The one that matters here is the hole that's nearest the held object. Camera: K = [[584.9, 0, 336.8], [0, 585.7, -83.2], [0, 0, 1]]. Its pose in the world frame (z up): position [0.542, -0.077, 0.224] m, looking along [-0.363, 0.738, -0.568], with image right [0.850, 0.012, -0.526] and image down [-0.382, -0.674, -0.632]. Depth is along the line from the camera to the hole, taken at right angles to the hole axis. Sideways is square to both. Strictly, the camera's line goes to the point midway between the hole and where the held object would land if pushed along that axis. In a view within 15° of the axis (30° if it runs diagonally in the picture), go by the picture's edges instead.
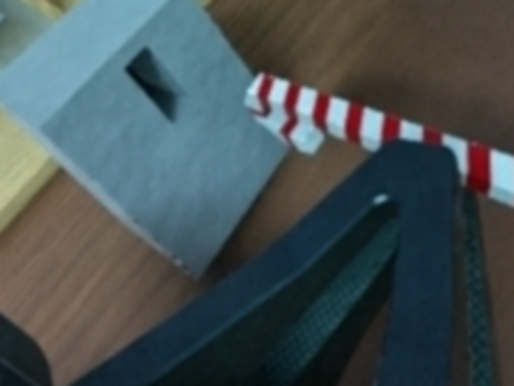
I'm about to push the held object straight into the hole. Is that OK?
No. Move the held object 5.5 mm toward the bottom of the picture and 12.1 mm nearer to the camera. Then push it straight in.
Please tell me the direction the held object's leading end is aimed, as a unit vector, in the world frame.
[-0.85, 0.52, -0.01]
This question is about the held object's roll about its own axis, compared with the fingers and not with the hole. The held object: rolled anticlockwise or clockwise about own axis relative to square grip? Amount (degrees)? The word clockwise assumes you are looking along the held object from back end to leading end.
Anticlockwise, 1°
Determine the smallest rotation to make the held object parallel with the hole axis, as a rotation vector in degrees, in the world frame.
[0, 1, 1]
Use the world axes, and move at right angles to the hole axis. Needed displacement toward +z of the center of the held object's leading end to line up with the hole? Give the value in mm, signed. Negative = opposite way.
10.9
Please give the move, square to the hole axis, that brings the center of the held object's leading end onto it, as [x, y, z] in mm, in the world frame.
[-3.9, -6.7, 10.9]
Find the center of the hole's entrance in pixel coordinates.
x=159, y=85
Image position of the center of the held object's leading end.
x=257, y=102
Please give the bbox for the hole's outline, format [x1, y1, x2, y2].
[123, 45, 193, 125]
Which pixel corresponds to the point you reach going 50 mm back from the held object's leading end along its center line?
x=386, y=152
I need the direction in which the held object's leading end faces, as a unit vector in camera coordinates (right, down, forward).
[-0.71, -0.02, 0.70]
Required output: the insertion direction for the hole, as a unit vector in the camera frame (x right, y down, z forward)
[-0.73, -0.01, 0.69]
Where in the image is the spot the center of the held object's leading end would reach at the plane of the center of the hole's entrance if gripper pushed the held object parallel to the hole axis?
x=195, y=80
